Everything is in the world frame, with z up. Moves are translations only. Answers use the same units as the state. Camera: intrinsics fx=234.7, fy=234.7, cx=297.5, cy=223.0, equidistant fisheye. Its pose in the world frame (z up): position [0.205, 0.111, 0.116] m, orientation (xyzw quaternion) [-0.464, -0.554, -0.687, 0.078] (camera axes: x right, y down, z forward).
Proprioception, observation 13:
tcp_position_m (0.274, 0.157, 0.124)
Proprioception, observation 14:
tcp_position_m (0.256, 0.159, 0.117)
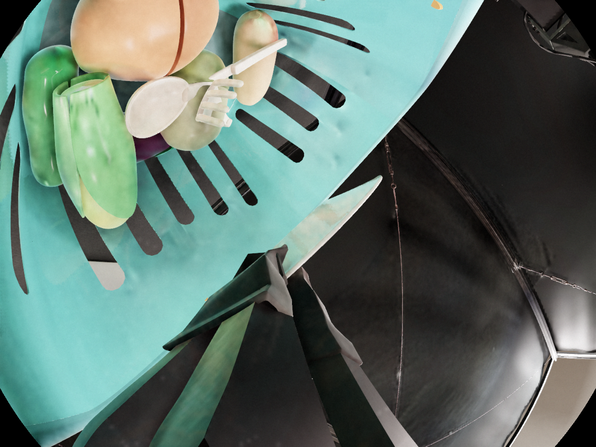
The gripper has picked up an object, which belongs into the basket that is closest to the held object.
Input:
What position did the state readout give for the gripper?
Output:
(0.256, 0.159, 0.117)
